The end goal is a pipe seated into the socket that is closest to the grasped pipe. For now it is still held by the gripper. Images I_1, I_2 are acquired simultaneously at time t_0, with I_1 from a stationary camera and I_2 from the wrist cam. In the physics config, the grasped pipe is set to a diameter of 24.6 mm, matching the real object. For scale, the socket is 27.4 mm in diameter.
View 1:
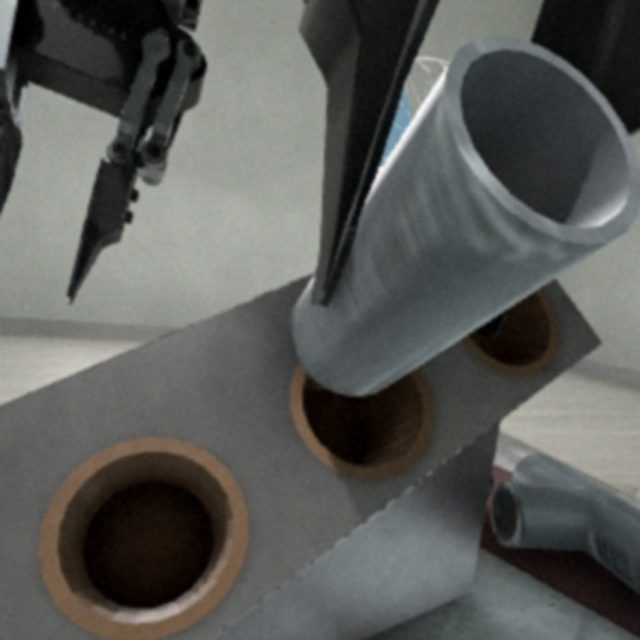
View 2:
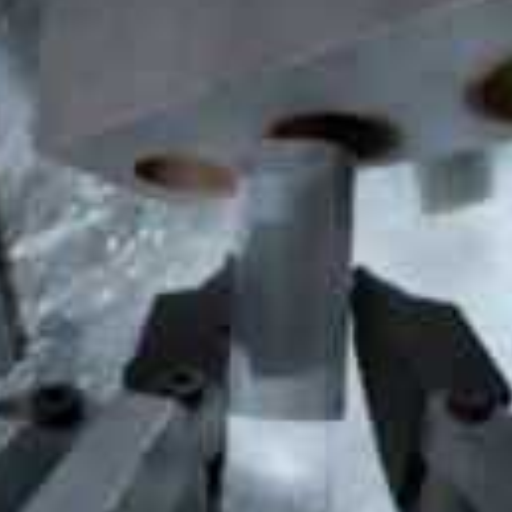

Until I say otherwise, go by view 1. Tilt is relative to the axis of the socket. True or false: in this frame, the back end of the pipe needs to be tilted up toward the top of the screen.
True
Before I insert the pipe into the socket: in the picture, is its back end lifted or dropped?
Dropped
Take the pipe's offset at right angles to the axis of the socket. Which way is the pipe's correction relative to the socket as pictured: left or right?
Right
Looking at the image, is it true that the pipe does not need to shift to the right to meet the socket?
No
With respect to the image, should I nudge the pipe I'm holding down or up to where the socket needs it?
down
